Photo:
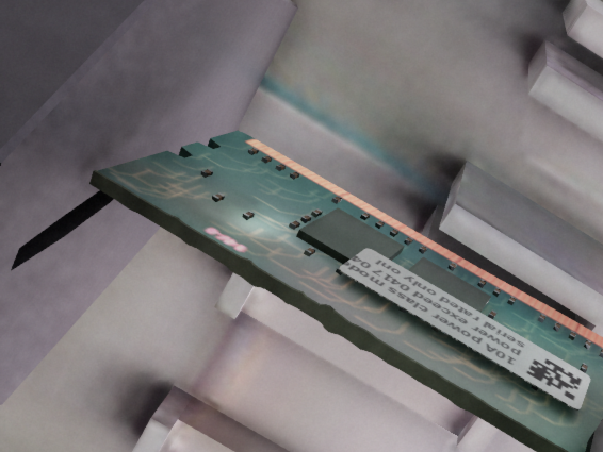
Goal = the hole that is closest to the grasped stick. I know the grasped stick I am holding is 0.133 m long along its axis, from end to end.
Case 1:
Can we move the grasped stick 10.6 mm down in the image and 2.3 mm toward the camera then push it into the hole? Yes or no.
No. Tilt the grasped stick's rear end 13° away from the camera, pivoting on its leading end. Then make that move, and guide it straight in.
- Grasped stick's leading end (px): [173, 152]
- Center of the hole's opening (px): [87, 209]
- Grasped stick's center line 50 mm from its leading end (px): [547, 371]
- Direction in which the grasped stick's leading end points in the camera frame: [-0.85, -0.50, 0.13]
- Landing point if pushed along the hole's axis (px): [140, 132]
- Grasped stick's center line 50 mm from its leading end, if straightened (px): [532, 365]
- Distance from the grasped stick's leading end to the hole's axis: 10.9 mm
